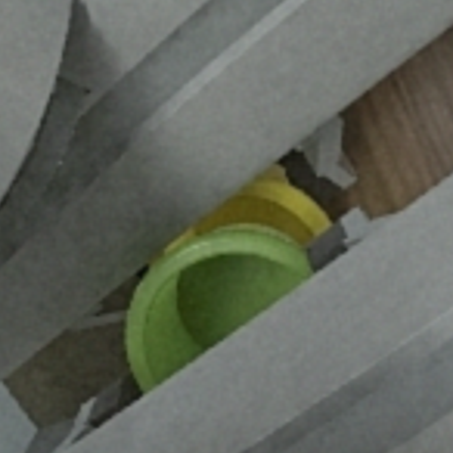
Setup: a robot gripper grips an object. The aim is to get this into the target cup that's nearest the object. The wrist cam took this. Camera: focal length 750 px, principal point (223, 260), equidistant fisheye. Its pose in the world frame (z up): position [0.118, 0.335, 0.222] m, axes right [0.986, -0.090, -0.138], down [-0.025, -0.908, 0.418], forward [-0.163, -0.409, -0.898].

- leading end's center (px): (246, 295)
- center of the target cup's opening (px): (243, 271)
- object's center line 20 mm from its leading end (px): (242, 320)
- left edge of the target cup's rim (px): (165, 251)
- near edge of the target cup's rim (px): (262, 197)
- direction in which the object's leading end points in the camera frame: [0.08, -0.25, 0.97]
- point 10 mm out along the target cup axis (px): (239, 287)
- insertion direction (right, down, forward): [0.14, -0.42, 0.90]
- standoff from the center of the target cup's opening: 9.5 mm
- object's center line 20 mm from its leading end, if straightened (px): (237, 333)
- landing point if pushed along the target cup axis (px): (250, 280)
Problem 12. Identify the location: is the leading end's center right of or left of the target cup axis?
right
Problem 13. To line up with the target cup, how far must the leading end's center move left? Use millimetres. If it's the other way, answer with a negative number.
+2.3
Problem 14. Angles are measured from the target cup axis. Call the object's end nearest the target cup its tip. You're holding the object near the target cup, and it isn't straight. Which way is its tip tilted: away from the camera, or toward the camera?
away
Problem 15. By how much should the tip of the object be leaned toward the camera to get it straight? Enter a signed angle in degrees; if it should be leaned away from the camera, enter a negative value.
11°
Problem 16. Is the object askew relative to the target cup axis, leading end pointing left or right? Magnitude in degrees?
left, 1°
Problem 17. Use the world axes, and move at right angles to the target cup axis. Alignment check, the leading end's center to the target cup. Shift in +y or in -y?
+y
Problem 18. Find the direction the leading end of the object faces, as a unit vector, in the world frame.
[-0.07, -0.18, -0.98]
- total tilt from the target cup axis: 11°
